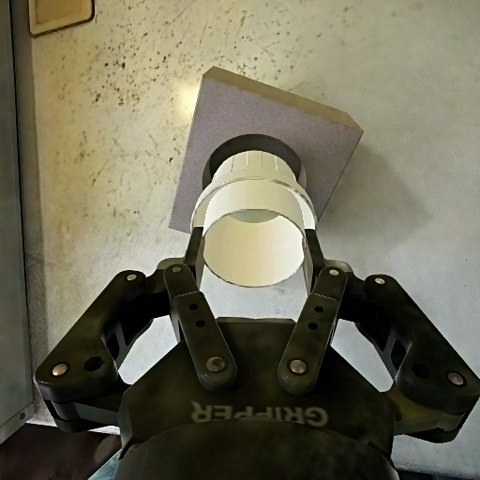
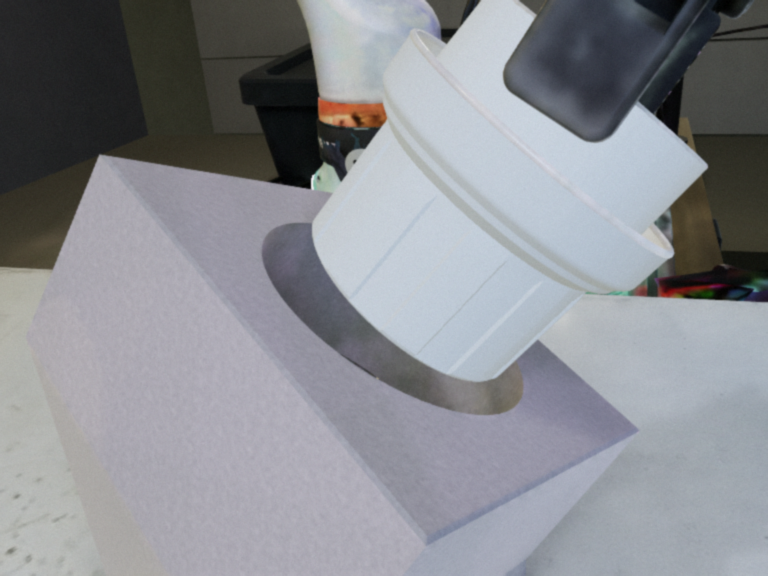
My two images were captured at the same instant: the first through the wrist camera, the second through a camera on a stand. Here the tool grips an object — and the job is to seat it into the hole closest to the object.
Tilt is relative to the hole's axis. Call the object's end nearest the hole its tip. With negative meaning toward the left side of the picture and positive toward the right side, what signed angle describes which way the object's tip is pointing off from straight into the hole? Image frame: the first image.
-2°
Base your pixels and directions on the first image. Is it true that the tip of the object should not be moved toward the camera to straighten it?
Yes
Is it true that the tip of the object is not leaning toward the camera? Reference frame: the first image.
No
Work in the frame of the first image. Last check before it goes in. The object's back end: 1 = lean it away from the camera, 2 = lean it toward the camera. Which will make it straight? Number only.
2
